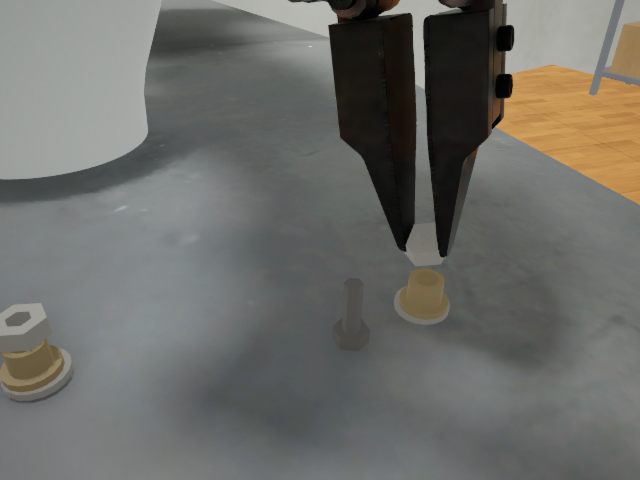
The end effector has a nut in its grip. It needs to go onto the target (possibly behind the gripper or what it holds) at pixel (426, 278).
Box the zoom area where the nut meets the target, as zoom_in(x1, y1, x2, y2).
zoom_in(380, 200, 480, 300)
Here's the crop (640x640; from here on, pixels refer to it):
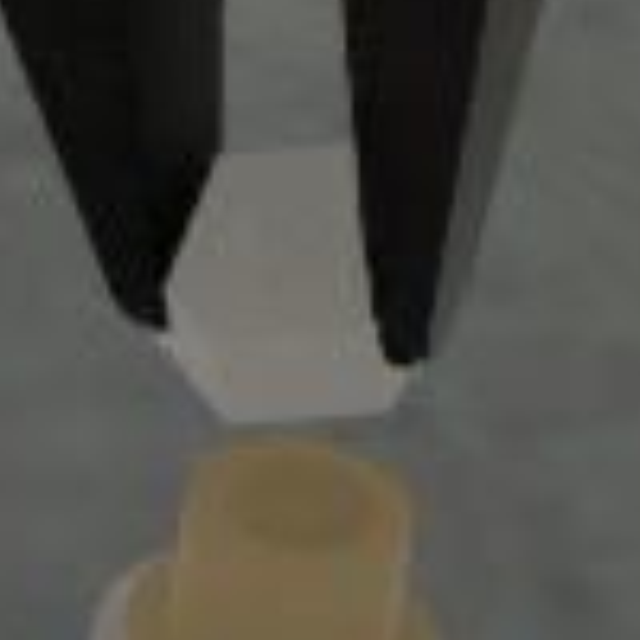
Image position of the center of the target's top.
(299, 503)
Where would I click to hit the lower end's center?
(306, 322)
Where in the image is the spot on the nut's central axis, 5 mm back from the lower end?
(290, 239)
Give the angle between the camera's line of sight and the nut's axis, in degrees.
45°
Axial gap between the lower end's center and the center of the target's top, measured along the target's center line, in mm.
8.5 mm
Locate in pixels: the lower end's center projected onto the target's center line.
(323, 343)
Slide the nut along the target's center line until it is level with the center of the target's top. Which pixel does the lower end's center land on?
(282, 482)
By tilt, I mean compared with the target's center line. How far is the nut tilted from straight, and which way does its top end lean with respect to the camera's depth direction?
14 degrees, top end toward the camera
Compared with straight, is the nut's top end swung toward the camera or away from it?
The top end is swung toward the camera.
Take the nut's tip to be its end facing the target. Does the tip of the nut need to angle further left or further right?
Further left
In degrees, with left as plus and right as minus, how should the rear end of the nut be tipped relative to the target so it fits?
-13°
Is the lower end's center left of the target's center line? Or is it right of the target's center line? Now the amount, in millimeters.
Left, 0.9 mm
